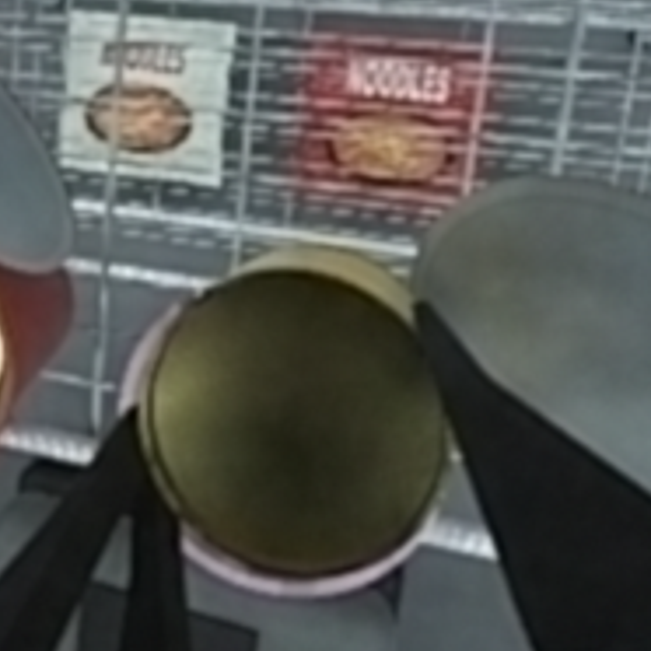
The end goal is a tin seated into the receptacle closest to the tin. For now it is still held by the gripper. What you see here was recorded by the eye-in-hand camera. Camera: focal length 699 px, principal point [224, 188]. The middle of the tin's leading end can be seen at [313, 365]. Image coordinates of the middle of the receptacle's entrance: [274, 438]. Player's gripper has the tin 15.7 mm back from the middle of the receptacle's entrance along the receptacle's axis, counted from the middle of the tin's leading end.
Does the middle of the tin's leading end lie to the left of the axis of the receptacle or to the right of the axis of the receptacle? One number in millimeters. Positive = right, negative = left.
3.2
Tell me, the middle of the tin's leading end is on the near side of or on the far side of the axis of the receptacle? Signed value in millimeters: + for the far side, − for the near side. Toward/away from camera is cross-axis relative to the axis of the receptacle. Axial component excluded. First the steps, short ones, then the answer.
Leading end at [313, 365], receptacle at [274, 438]
Gap along the axis ≈ 15.7 mm
Pushed straight in, it lands at [320, 344]
Its miss has a component of 103.8 px to the near side
Scale that way ≈ 3.36 px/mm
Offset = 103.8 / 3.36 = 30.9 mm
So: -30.9
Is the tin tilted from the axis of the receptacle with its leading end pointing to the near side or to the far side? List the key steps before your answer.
If it were straight, the tin would be seen about 22° from end-on
It's seen about 18° from end-on
Its rear end leans 22 - 18 = 4° to the near side, so its leading end points to the far side
So: far side
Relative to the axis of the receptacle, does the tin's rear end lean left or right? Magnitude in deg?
2° left
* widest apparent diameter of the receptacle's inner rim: 313 px
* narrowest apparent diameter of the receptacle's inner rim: 277 px
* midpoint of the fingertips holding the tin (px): [280, 373]
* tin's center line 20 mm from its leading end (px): [302, 391]
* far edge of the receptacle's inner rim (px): [229, 565]
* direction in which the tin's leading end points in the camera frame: [0.25, -0.05, 0.97]
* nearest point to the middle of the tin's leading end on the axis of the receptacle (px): [264, 465]
